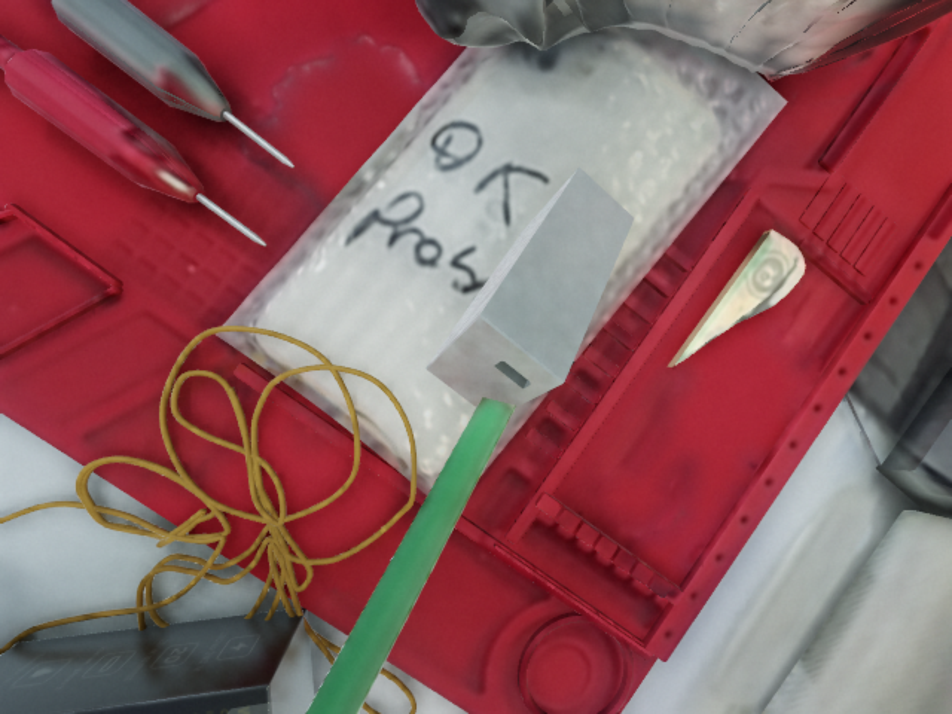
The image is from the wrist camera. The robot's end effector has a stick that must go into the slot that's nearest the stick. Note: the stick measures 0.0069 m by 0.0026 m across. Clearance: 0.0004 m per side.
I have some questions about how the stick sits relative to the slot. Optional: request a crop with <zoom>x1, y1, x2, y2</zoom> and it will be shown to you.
<zoom>370, 310, 580, 520</zoom>
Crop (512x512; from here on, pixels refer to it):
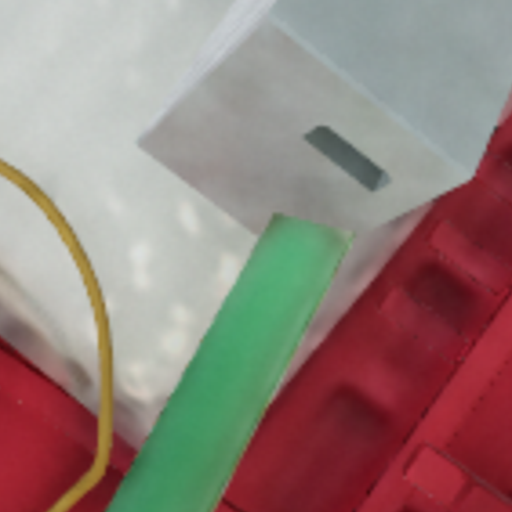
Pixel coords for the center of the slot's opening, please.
(348, 158)
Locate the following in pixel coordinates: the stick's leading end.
(321, 221)
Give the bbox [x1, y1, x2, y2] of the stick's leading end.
[286, 202, 355, 243]
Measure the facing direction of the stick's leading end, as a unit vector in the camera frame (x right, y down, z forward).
[0.44, -0.68, 0.58]
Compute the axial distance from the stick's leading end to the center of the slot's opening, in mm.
3 mm
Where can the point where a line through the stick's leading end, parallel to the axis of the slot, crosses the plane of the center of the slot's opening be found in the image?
(334, 196)
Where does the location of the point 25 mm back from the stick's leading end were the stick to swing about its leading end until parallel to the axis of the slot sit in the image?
(176, 494)
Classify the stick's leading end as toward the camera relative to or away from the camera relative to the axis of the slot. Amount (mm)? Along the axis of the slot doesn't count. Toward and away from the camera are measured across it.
Away, 6 mm
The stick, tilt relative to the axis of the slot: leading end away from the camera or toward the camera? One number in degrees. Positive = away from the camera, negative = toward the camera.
+1
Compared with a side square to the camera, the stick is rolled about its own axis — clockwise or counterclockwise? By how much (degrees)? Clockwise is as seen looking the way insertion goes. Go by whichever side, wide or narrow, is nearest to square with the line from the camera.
Counterclockwise, 6°
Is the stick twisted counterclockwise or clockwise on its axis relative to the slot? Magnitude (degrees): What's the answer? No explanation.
Counterclockwise, 24°
